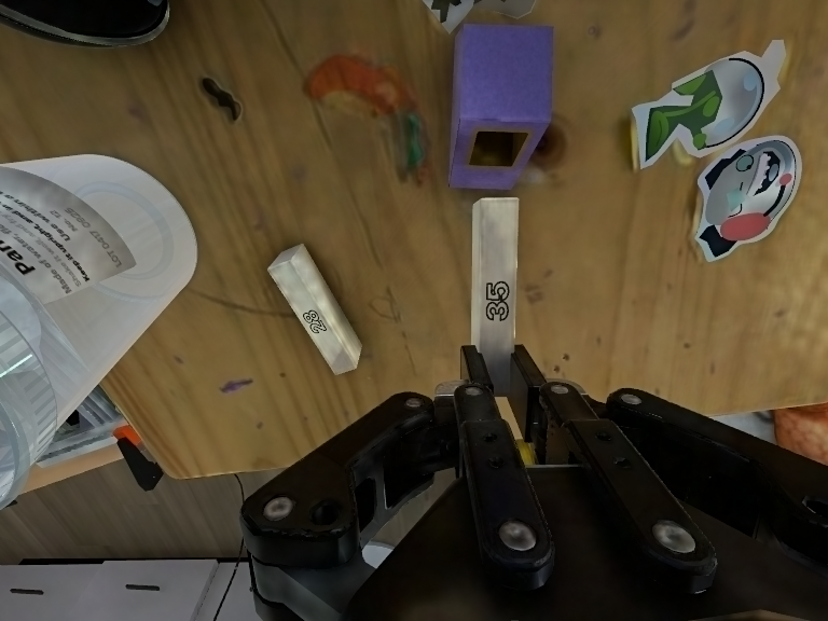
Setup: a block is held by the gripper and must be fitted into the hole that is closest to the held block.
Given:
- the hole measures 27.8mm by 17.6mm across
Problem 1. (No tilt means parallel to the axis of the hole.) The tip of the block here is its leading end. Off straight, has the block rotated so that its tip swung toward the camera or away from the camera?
Toward the camera
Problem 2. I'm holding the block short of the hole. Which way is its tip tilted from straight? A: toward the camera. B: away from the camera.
A
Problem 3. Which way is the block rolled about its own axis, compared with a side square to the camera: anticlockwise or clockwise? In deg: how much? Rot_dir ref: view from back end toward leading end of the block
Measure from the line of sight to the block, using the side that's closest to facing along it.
9° clockwise
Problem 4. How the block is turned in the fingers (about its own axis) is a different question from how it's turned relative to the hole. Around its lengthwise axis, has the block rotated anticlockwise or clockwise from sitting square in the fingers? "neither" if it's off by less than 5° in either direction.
neither
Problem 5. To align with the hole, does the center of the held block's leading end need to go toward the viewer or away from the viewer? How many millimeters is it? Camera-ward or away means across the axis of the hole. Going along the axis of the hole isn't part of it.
4.0 mm toward
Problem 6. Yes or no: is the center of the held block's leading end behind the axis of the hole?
yes
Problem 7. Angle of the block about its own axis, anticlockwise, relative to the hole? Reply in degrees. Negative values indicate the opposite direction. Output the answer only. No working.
0
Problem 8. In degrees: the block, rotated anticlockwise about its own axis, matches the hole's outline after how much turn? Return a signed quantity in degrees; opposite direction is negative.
0
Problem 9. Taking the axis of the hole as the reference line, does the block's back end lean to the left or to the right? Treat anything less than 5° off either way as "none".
none
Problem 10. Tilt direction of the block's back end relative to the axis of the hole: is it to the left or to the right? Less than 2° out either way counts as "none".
none
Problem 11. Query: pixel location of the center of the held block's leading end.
(494, 200)
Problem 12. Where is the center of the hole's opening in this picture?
(496, 150)
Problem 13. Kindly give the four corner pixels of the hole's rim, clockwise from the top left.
(477, 131), (529, 132), (511, 166), (468, 165)
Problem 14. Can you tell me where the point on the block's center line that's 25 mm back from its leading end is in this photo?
(492, 265)
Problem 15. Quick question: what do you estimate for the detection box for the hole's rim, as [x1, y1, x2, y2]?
[468, 131, 529, 166]
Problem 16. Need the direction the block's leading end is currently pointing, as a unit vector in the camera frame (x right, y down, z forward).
[-0.01, -0.99, -0.17]
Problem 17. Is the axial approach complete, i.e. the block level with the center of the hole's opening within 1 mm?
no
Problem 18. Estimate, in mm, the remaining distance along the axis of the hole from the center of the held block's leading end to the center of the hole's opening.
18.1 mm
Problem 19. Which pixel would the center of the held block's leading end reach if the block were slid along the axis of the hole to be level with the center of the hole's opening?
(495, 155)
